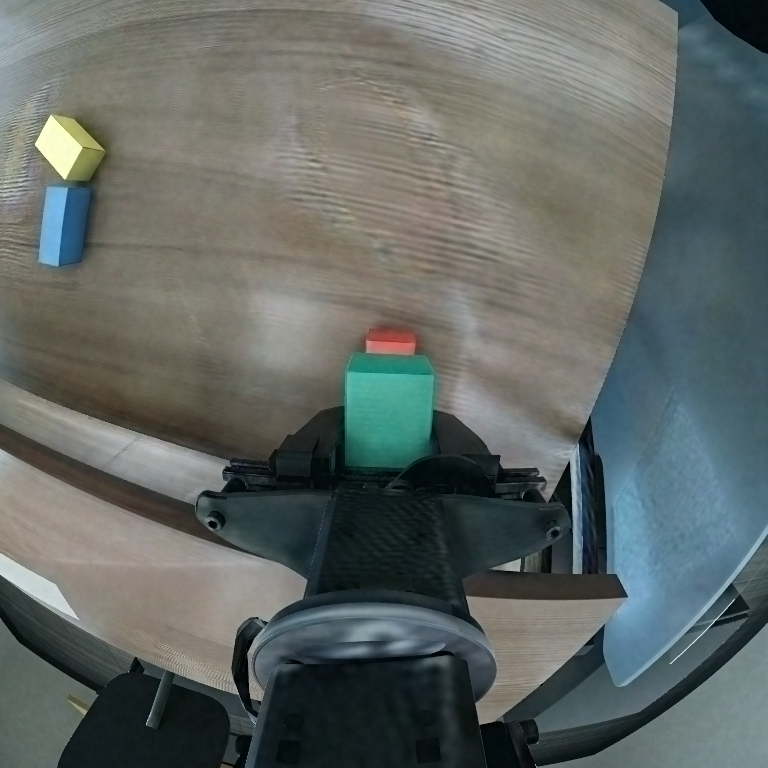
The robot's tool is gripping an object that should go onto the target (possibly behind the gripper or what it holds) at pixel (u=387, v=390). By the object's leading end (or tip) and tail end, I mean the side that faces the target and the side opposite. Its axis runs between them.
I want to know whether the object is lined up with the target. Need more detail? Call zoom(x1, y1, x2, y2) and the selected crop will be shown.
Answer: zoom(200, 180, 540, 520)
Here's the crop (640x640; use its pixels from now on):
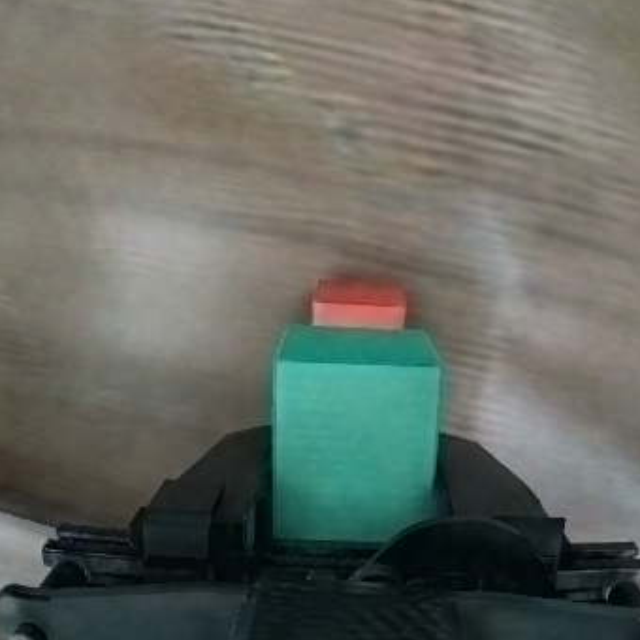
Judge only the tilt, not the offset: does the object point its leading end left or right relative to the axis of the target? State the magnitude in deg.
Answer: Left, 1 degree
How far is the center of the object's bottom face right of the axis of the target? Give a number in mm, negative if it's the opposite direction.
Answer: 0
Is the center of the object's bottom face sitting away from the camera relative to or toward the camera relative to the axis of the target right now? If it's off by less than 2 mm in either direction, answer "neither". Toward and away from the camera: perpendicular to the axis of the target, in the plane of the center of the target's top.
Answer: Toward
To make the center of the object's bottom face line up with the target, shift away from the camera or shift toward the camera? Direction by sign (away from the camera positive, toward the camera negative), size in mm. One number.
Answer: 13
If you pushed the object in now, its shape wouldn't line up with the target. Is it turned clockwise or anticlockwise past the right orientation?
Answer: It's turned anticlockwise past it.
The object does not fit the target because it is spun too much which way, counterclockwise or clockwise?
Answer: counterclockwise
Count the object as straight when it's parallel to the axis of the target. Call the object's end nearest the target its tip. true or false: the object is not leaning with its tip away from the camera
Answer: false
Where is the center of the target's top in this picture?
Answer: (353, 395)
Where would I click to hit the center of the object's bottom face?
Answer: (351, 460)
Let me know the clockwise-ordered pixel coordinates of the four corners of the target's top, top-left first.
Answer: (311, 298), (408, 305), (391, 483), (303, 477)
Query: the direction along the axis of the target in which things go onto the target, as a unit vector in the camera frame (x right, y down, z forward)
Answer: [0.03, -0.36, 0.93]
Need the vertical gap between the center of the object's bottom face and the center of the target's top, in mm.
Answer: 71 mm
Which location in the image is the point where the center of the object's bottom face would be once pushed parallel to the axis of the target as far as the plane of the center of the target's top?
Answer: (357, 356)
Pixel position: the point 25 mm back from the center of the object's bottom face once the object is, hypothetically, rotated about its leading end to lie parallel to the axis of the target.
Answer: (348, 521)
